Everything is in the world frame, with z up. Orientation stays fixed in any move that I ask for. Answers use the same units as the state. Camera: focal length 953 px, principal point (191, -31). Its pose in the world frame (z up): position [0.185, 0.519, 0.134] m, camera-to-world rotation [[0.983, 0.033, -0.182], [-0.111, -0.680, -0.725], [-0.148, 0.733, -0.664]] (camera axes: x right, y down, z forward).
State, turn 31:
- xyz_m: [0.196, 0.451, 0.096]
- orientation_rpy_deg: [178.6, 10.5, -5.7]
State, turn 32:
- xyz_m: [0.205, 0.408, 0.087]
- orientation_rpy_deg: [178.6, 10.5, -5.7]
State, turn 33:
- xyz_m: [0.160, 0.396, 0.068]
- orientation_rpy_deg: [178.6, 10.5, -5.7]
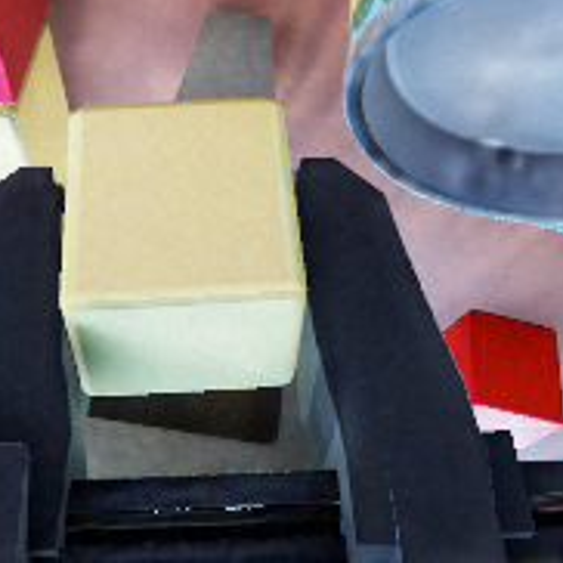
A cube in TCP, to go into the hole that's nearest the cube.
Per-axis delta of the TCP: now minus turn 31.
[-0.036, -0.055, -0.028]

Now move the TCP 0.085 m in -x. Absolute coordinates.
[0.075, 0.396, 0.068]

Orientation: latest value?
[178.6, 10.5, -5.7]
